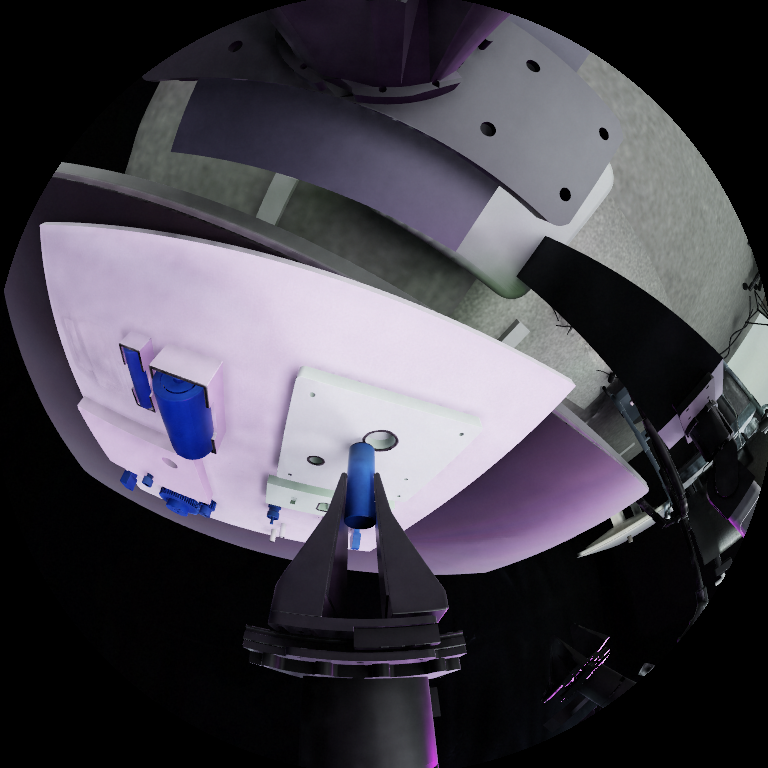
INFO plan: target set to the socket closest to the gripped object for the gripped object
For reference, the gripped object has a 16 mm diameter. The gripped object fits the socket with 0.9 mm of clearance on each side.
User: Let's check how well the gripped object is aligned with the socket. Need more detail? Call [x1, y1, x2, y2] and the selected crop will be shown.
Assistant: [270, 390, 430, 550]
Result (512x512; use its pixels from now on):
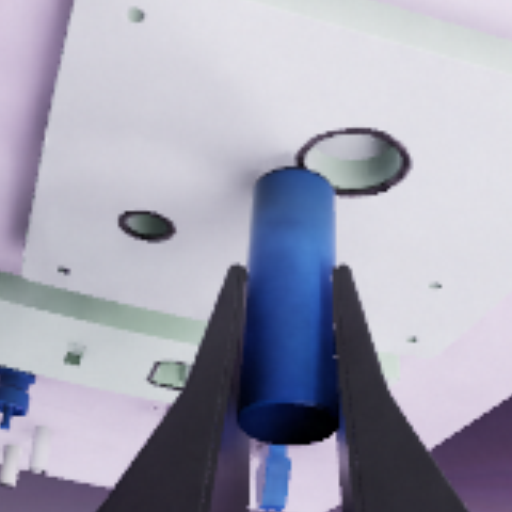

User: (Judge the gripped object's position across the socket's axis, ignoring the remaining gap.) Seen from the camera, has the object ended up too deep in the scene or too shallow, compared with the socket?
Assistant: Too deep

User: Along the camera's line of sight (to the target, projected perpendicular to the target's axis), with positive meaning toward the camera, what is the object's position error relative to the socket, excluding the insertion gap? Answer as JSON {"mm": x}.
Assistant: {"mm": -6.8}

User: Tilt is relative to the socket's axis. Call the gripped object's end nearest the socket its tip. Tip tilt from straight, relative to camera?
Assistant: 8° away from the camera.

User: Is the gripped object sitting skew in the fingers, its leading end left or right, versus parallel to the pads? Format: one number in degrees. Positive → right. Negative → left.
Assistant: 0

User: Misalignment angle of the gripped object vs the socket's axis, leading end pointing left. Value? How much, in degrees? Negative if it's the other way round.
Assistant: 1

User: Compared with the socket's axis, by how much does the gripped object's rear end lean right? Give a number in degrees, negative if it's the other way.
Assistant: 1

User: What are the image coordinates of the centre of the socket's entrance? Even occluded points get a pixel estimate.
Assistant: [353, 163]

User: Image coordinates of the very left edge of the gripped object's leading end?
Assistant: [251, 192]

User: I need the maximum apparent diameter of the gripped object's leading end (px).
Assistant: 83 px

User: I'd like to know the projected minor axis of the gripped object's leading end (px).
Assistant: 56 px

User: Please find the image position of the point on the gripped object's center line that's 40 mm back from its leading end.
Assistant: [289, 372]

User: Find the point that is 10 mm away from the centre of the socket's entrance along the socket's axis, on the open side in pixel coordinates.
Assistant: [353, 208]

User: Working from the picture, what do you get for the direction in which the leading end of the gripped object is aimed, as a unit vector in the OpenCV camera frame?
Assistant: [-0.04, -0.55, 0.84]

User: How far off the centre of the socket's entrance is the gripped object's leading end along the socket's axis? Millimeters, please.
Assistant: 2.4 mm

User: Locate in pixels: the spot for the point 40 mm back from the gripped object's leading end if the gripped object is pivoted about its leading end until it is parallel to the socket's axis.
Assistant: [286, 387]

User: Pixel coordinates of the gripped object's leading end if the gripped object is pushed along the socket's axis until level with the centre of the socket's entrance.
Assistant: [293, 183]

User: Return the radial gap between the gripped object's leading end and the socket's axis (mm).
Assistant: 13.1 mm
